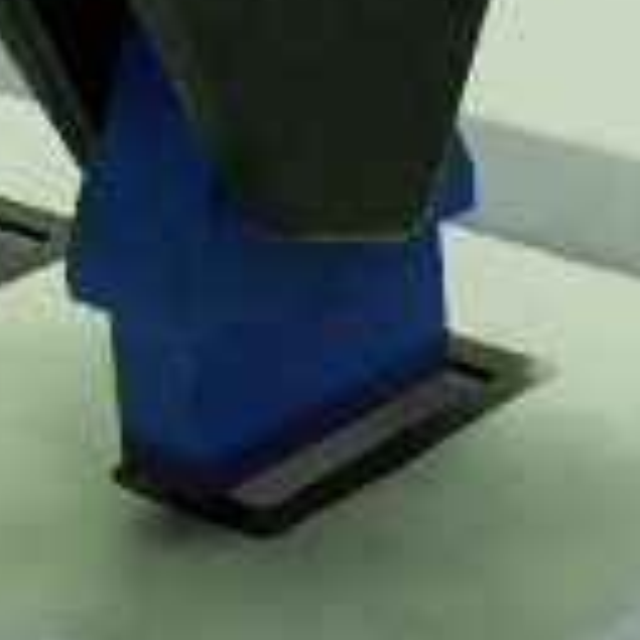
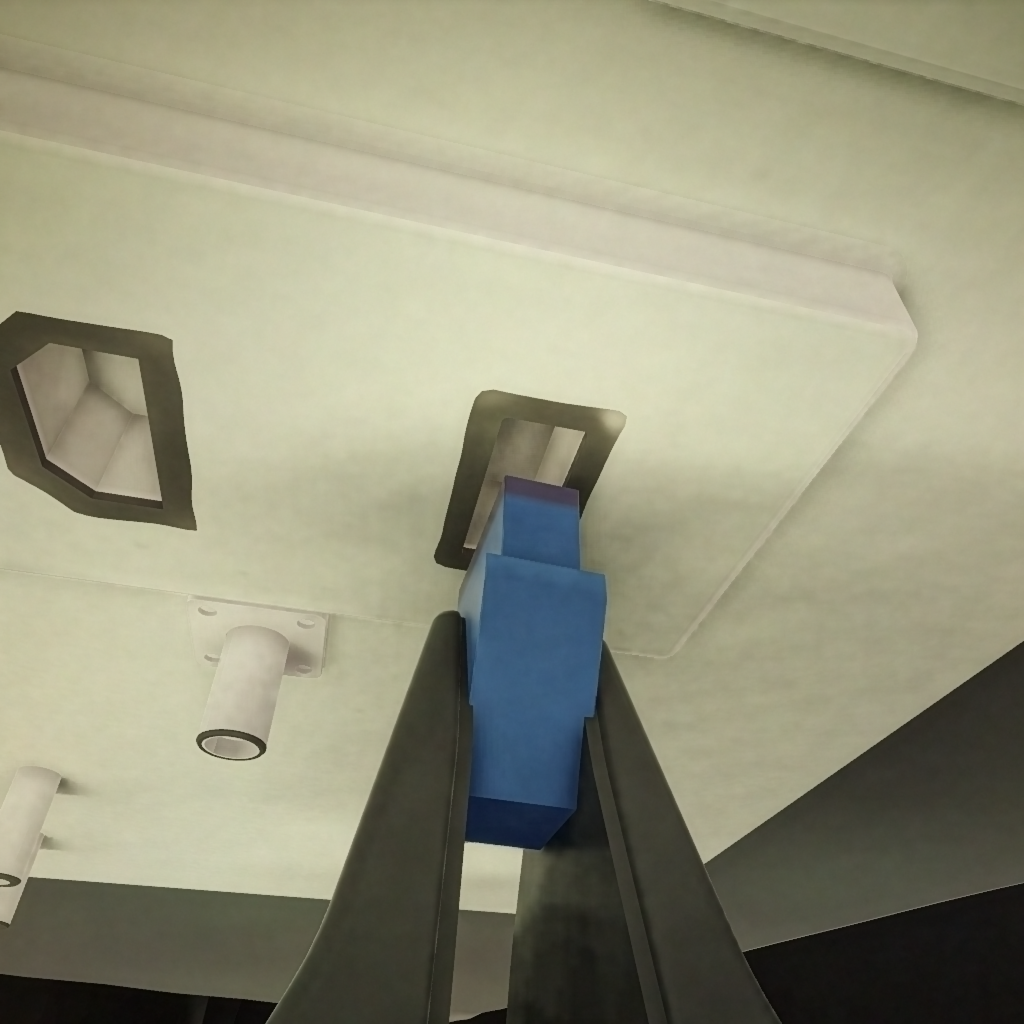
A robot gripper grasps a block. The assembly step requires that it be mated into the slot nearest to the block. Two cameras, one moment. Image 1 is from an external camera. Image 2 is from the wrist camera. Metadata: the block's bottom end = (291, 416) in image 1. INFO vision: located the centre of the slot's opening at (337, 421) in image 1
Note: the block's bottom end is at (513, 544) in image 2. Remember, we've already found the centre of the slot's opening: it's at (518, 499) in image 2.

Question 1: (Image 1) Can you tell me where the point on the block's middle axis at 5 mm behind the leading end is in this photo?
(284, 330)
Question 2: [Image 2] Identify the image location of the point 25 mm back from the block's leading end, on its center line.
(503, 814)
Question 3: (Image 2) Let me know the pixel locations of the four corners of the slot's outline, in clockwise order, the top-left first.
(502, 415), (590, 432), (532, 565), (459, 554)
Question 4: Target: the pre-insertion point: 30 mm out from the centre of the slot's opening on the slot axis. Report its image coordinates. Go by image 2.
(514, 836)
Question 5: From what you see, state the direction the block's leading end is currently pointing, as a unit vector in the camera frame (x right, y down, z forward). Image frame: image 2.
[0.03, -0.77, 0.64]
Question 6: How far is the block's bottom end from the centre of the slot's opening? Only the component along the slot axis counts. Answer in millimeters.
2.1 mm
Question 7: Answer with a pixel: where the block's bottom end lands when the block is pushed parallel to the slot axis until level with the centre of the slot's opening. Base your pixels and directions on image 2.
(514, 527)
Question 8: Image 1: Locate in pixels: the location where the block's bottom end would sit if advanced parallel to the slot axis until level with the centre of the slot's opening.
(293, 452)
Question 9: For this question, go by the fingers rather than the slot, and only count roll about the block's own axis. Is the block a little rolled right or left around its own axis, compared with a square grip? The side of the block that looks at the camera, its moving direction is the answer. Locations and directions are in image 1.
left
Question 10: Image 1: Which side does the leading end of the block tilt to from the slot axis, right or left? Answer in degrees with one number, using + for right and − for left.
1
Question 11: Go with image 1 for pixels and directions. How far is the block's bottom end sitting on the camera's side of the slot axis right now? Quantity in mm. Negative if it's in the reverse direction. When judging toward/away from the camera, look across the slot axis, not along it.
3.3
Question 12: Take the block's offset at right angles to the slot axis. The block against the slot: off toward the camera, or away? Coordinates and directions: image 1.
toward the camera
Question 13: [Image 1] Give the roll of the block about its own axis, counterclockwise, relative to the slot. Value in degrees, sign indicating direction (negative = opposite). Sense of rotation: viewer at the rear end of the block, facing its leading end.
-2
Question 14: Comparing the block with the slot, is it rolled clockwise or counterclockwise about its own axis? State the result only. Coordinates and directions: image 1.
clockwise
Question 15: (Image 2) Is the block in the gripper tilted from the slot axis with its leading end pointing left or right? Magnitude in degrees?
right, 1°
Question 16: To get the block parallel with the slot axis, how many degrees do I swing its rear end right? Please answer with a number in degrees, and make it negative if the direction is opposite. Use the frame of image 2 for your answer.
1
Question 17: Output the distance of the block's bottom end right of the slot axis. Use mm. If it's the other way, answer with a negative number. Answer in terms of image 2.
-0.4
